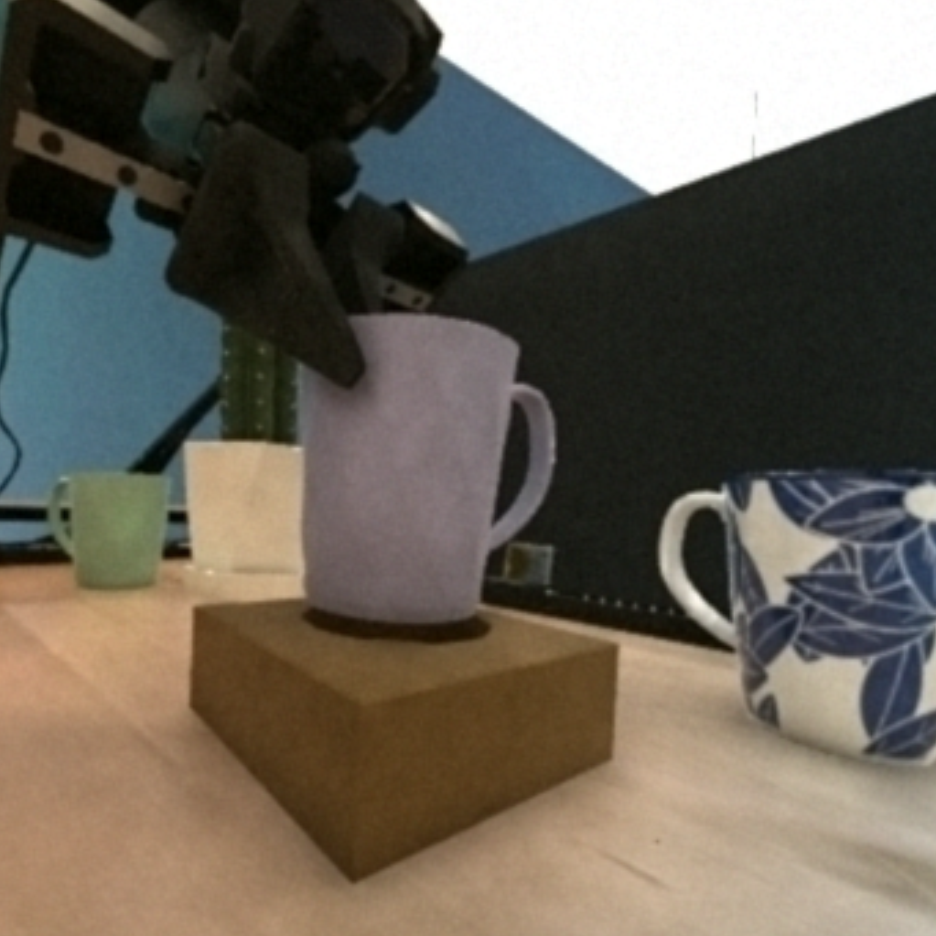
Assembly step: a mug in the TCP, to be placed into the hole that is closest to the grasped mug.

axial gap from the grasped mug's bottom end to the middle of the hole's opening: 5 mm
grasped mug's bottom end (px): (389, 601)
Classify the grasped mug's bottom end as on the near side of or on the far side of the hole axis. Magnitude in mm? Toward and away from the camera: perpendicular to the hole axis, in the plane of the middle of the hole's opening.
Hard to tell from this view: probably between 2 mm to the near side and 18 mm to the far side. A closer look or another angle would help.
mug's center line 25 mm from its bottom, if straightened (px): (392, 540)
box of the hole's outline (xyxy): [301, 600, 491, 644]
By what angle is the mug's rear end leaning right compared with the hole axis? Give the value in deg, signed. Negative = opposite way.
1
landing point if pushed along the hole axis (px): (388, 614)
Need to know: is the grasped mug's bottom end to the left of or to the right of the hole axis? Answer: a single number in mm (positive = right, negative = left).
-3
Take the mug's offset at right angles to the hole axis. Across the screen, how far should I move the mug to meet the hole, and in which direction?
3 mm to the right
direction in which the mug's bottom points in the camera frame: [-0.07, 1.00, 0.03]
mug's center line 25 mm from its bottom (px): (393, 540)
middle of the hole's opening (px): (395, 618)
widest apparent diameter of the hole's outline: 190 px
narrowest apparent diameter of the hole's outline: 42 px
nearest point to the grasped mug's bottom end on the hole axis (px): (396, 605)
